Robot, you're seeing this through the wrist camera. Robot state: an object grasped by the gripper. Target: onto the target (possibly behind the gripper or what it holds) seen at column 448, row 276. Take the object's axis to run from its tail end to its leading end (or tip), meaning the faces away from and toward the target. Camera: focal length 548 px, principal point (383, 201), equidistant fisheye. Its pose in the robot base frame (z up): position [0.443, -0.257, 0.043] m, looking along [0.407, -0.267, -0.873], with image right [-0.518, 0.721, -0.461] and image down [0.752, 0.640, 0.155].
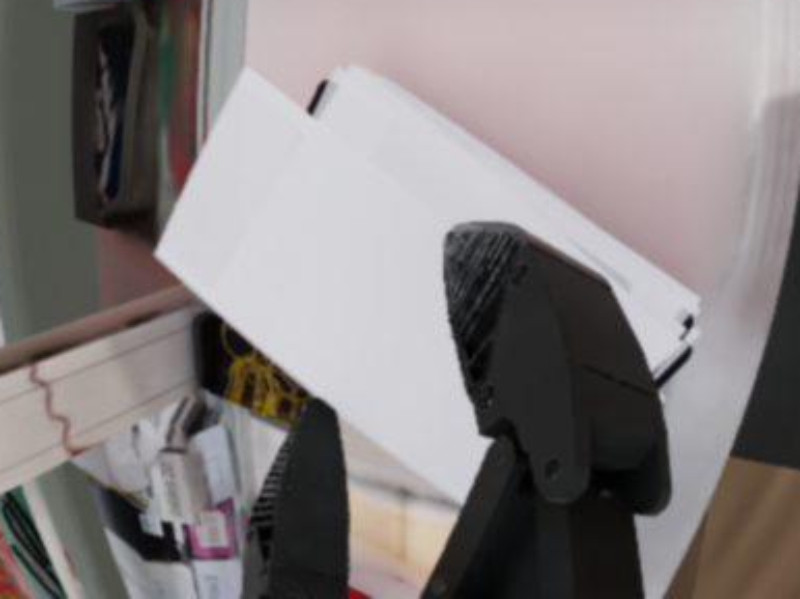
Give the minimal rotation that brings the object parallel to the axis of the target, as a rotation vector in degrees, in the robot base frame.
[10, 0, 0]
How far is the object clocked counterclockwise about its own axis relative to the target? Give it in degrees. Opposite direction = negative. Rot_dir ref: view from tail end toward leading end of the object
-1
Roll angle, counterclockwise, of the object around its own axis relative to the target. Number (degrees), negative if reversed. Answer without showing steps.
-1
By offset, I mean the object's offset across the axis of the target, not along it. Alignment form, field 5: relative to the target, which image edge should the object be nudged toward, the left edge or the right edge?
Right edge
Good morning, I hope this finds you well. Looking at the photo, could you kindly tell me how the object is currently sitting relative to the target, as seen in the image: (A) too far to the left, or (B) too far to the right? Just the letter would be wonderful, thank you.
A
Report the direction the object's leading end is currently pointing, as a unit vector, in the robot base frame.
[0.00, -0.18, -0.98]
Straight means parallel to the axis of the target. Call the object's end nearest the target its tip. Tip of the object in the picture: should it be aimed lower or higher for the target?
lower
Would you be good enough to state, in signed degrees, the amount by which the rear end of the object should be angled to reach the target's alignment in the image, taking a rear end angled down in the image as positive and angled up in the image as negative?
-6°
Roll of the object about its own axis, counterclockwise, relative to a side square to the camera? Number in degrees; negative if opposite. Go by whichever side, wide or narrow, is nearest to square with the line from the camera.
-4
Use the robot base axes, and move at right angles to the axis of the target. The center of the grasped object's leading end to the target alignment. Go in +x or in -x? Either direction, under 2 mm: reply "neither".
-x
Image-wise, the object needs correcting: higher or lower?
Higher
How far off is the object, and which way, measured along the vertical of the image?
4.5 mm toward the bottom
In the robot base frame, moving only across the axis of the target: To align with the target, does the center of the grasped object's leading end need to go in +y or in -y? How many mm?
0.8 mm +y
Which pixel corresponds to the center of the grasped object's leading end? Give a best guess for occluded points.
(383, 327)
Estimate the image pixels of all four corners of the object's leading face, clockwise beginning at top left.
(247, 66), (665, 396), (495, 523), (156, 253)
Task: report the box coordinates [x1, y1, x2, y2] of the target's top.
[261, 62, 683, 472]
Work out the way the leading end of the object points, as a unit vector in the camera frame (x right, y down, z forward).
[0.33, -0.27, 0.91]
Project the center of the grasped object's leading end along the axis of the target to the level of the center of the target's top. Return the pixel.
(438, 285)
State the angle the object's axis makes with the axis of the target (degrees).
10
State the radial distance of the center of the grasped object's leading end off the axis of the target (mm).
6.2
